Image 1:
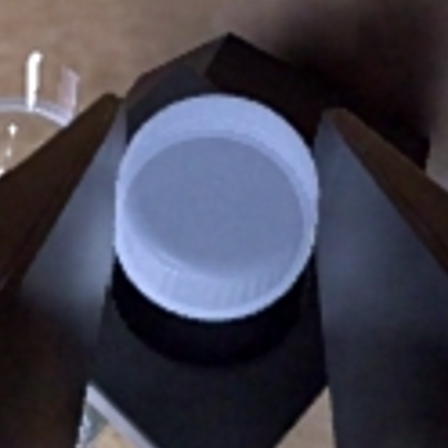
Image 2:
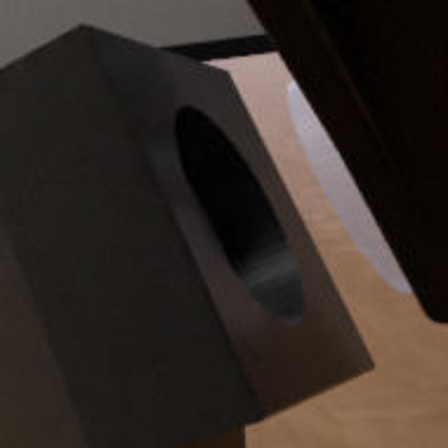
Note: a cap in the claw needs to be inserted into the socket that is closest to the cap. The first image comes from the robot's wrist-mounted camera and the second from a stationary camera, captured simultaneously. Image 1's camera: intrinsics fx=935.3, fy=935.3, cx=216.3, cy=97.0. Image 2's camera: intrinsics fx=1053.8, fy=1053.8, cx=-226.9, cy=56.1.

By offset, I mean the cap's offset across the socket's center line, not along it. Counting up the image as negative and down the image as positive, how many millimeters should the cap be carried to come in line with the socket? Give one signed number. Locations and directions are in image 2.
-2 mm

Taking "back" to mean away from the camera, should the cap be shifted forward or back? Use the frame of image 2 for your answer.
forward
